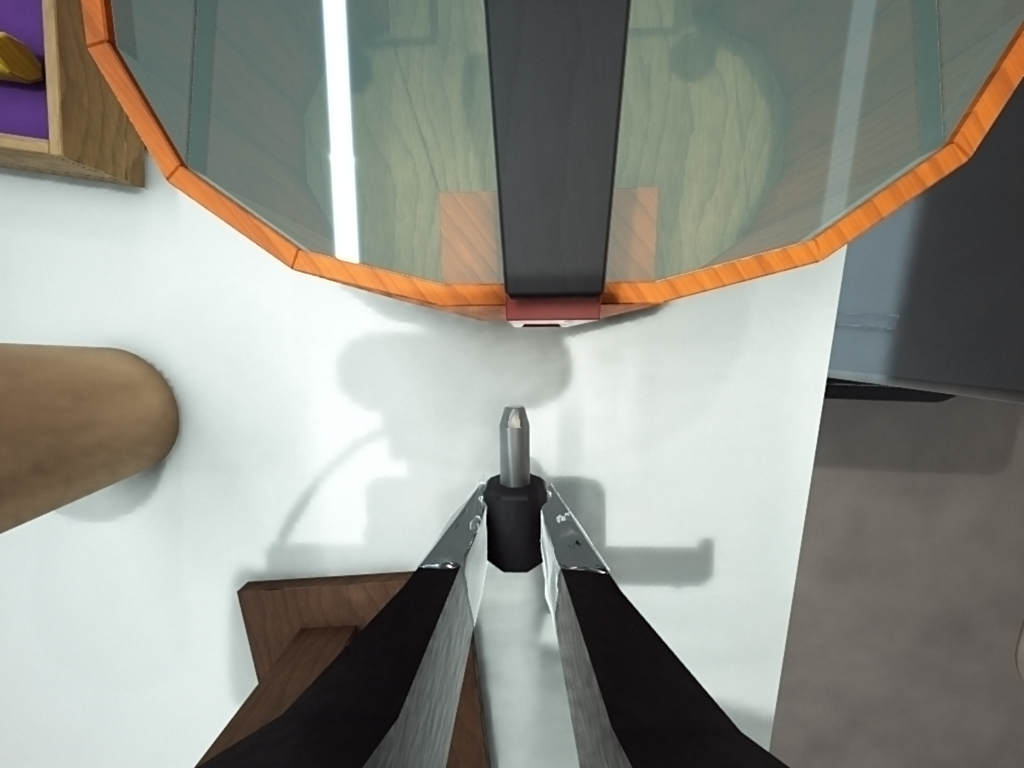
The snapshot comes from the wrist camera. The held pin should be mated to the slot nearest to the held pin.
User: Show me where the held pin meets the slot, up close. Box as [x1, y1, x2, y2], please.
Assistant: [360, 260, 590, 490]
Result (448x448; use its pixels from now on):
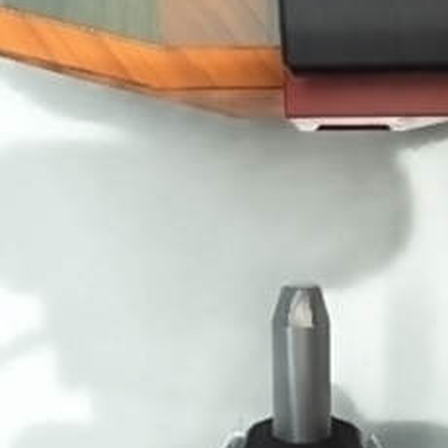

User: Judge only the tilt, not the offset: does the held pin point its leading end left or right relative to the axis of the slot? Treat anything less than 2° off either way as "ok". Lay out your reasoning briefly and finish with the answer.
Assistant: Leading end at (300, 284)
20 mm back along its center line: (302, 424)
If it were straight, that would be at (303, 422)
The difference has a component of 0.2 px left
At about 7.07 px/mm, that's 0.2 / 7.07 = 0.0 mm
Its rear end leans asin(0.0 / 20) = 0° that way
=> ok

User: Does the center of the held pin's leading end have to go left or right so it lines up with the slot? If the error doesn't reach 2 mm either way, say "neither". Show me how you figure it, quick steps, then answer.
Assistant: Leading end at (300, 284), slot at (357, 126)
Gap along the axis ≈ 21.1 mm
Pushed straight in, it lands at (298, 128)
Its miss has a component of 58.9 px left
Scale that way ≈ 7.66 px/mm
Offset = 58.9 / 7.66 = 7.7 mm
=> right

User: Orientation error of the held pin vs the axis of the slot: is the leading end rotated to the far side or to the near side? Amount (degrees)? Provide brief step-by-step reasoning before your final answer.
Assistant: If it were straight, the held pin would be seen about 102° from end-on
It's seen about 100° from end-on
Its rear end leans 102 - 100 = 2° to the near side, so its leading end points to the far side
=> 2° to the far side

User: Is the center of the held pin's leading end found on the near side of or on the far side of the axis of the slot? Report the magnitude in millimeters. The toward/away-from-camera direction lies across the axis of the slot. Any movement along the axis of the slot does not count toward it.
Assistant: Hard to tell from this view: somewhere between 8.0 mm to the near side and 12.0 mm to the far side. I'd look again from closer, or from another side.
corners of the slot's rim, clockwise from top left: (317, 124), (410, 122), (387, 128), (318, 129)
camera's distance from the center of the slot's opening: 8.5 cm
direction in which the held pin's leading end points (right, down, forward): [-0.01, -0.99, -0.12]
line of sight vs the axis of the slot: 89°
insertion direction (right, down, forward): [-0.02, -0.99, -0.15]
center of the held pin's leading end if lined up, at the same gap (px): (357, 286)
